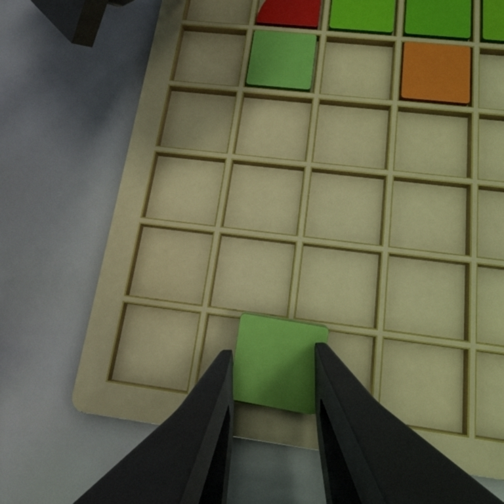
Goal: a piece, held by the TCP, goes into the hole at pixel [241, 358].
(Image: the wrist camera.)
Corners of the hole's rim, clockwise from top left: (207, 313), (286, 324), (276, 406), (194, 393)
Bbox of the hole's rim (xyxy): [194, 313, 286, 406]
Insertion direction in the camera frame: [0.05, 0.23, 0.97]
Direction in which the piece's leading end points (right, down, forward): [0.11, -0.02, 0.99]
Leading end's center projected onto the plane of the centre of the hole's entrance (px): (277, 358)

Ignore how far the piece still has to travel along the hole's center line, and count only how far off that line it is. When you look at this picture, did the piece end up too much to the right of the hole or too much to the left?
right

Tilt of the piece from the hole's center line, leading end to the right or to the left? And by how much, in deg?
Right, 3 degrees

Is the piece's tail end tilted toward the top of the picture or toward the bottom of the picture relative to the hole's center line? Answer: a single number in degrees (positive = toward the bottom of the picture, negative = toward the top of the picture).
15

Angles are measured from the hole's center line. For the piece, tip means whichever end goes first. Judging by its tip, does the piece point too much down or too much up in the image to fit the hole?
up

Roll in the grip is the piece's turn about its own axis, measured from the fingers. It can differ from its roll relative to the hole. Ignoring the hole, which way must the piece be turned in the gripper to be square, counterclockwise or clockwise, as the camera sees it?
It must be turned counterclockwise in the gripper.

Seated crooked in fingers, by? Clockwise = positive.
+9°

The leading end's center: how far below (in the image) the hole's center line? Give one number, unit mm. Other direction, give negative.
0
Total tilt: 15 degrees
